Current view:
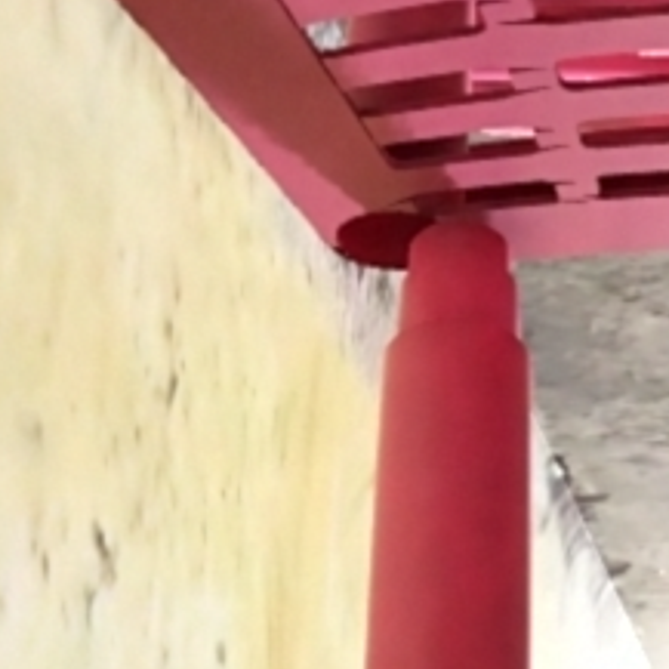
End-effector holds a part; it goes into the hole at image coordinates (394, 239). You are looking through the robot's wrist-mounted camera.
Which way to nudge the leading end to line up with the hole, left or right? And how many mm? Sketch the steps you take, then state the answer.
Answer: Leading end at (460, 253), hole at (394, 239)
Gap along the axis ≈ 2.8 mm
Pushed straight in, it lands at (461, 240)
Its miss has a component of 67.1 px right
Scale that way ≈ 5.62 px/mm
Offset = 67.1 / 5.62 = 11.9 mm
Answer: 11.9 mm left
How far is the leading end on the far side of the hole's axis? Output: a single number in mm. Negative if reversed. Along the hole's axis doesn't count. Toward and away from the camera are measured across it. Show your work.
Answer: Leading end at (460, 253), hole at (394, 239)
Gap along the axis ≈ 2.8 mm
Pushed straight in, it lands at (461, 240)
Its miss has a component of 2.3 px to the near side
Scale that way ≈ 2.65 px/mm
Offset = 2.3 / 2.65 = 0.9 mm
Answer: -0.9
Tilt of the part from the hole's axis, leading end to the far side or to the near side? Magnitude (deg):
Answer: 13° to the far side
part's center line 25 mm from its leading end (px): (456, 364)
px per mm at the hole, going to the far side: 2.6
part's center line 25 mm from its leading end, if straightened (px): (454, 380)
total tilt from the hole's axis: 13°
